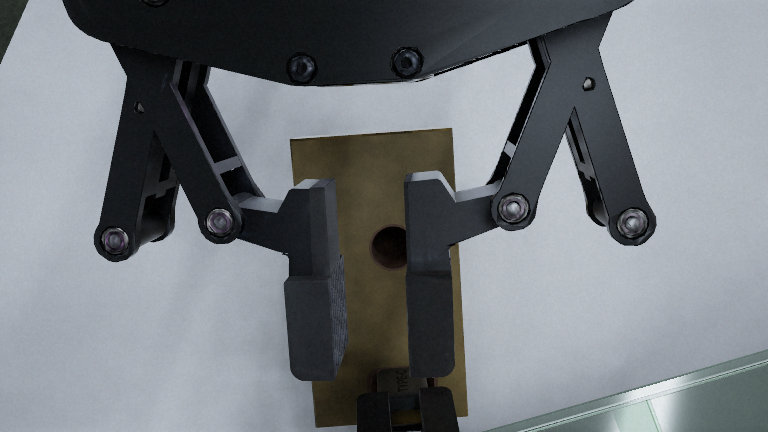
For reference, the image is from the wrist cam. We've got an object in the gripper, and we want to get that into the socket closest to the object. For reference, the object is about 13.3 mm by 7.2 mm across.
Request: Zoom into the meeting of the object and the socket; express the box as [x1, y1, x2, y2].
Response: [320, 292, 460, 432]
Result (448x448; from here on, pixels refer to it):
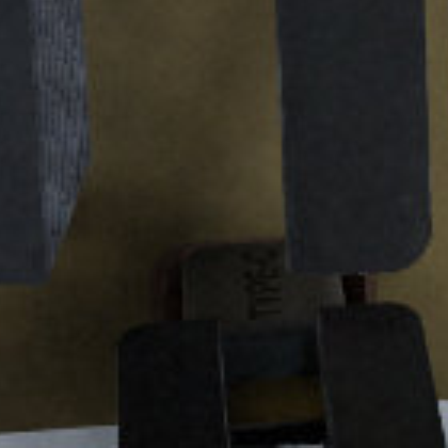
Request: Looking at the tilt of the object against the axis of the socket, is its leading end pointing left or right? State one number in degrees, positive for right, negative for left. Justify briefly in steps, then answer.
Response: Leading end at [260, 280]
20 mm back along its center line: [273, 396]
If it were straight, that would be at [271, 380]
The difference has a component of 0.1 px right
At about 13.01 px/mm, that's 0.1 / 13.01 = 0.0 mm
Its back end leans asin(0.0 / 20) = 0° that way
Final answer: 0
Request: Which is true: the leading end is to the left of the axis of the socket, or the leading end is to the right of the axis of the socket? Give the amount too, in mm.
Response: left, 0.2 mm
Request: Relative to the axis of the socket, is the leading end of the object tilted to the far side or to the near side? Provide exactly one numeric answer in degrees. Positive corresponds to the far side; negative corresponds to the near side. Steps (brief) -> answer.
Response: Leading end at [260, 280]
20 mm back along its center line: [273, 396]
If it were straight, that would be at [271, 380]
The difference has a component of 15.7 px to the far side
At about 12.31 px/mm, that's 15.7 / 12.31 = 1.3 mm
Its back end leans asin(1.3 / 20) = 4° that way, so its leading end points to the near side
Final answer: -4
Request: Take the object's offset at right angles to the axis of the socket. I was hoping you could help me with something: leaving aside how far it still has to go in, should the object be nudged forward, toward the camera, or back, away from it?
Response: back
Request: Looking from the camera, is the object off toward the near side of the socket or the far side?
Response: Near side
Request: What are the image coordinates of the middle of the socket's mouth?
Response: [265, 308]
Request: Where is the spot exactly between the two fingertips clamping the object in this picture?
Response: [272, 403]
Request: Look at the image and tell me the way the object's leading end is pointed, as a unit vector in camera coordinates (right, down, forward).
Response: [-0.03, -0.21, 0.98]
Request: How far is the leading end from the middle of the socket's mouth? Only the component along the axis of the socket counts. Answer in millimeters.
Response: 1.6 mm
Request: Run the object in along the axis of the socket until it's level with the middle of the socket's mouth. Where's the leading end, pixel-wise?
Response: [259, 273]
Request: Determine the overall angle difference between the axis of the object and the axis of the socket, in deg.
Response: 4°
